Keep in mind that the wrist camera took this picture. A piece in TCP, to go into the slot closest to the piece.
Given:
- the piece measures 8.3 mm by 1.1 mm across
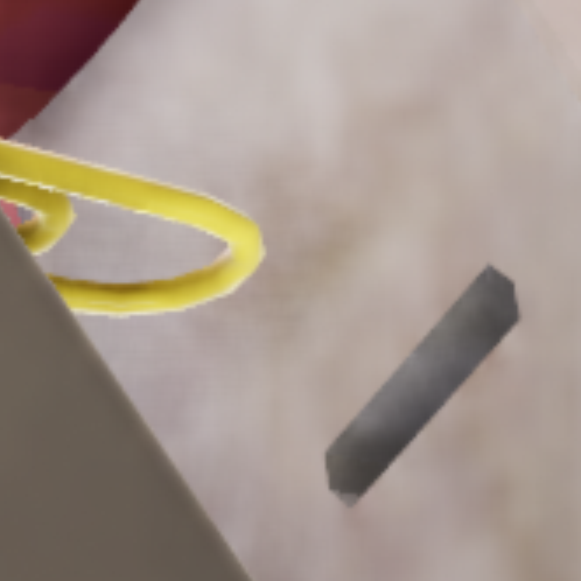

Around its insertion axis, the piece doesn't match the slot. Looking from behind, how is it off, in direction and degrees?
Clockwise by 23°
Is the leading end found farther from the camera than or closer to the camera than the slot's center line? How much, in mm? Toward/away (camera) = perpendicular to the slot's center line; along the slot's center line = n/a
Farther, 6 mm
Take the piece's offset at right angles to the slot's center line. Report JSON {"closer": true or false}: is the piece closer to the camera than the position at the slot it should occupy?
{"closer": false}
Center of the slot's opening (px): (418, 388)
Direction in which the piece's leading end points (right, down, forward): [0.86, 0.27, 0.43]
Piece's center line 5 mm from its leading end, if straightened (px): (110, 250)
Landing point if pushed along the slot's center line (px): (292, 292)
